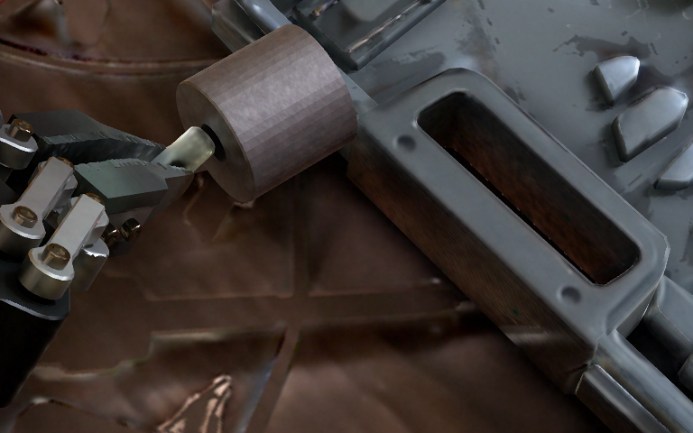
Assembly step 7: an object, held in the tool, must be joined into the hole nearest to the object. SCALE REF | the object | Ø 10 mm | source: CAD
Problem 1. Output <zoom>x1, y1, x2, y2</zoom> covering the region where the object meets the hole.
<zoom>150, 70, 250, 170</zoom>
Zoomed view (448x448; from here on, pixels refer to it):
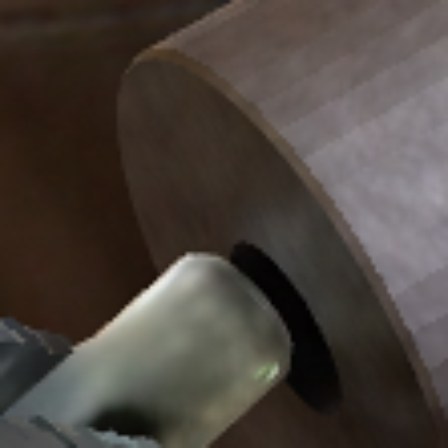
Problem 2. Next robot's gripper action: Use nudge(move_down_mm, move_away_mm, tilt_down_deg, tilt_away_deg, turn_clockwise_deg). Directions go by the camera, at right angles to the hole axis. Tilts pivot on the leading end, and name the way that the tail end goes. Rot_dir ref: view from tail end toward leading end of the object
nudge(2.3, 1.8, -11, 1, 0)
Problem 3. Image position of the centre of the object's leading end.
[246, 305]
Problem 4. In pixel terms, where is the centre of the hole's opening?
[285, 329]
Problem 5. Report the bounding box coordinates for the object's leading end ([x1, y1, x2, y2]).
[191, 245, 300, 364]
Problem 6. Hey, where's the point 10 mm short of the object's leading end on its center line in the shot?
[122, 417]
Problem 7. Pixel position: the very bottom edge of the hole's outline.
[335, 415]
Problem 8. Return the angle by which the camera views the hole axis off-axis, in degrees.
72 deg
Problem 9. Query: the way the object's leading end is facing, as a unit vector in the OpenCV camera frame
[0.68, -0.65, 0.34]
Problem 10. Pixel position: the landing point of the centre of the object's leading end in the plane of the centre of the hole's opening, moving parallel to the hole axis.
[274, 289]
